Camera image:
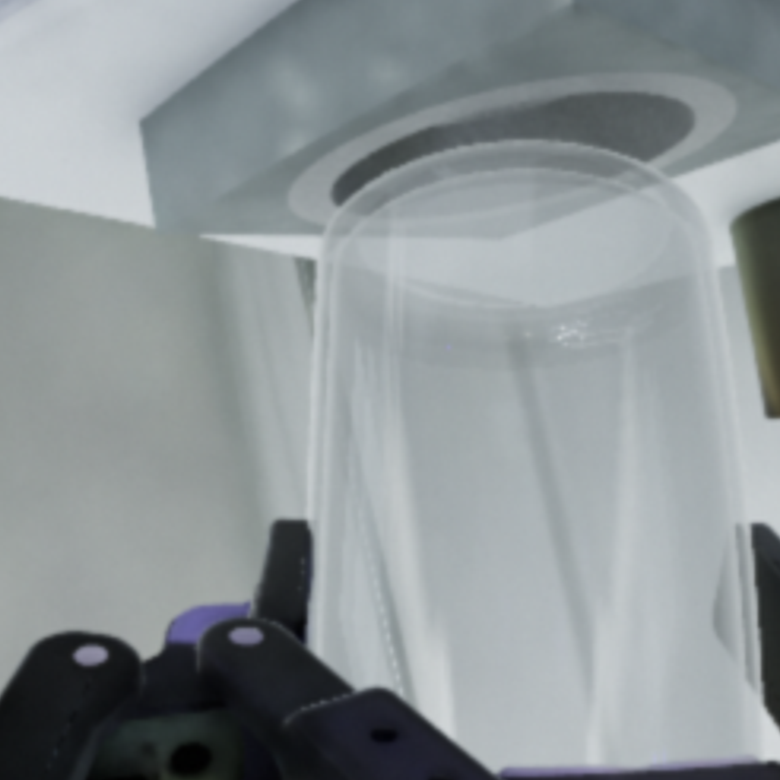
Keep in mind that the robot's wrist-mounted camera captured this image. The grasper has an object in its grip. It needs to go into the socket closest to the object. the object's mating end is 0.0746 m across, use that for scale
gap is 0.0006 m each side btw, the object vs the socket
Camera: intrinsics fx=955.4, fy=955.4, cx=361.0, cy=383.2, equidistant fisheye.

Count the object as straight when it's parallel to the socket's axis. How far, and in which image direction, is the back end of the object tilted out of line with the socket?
7.5° to the left

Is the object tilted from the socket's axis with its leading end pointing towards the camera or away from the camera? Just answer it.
away

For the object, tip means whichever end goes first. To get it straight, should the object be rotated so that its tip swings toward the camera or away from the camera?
Toward the camera

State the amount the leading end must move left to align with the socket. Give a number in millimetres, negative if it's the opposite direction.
-3.6

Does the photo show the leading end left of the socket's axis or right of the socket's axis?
left

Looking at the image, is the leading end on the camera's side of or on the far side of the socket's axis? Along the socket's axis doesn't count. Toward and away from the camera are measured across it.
camera's side

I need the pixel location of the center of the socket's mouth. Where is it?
(514, 163)

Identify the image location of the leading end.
(513, 240)

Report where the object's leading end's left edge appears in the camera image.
(340, 258)

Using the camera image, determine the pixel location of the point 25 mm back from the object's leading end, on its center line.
(520, 361)

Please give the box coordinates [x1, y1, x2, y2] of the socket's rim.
[330, 92, 695, 217]

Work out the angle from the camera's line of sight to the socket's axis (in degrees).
75.1

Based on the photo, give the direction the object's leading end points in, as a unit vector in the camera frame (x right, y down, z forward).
[0.02, -0.93, 0.36]

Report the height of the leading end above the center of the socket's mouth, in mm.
17.2

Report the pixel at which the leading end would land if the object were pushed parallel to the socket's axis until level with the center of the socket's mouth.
(494, 155)

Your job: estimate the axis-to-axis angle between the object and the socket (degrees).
21.0
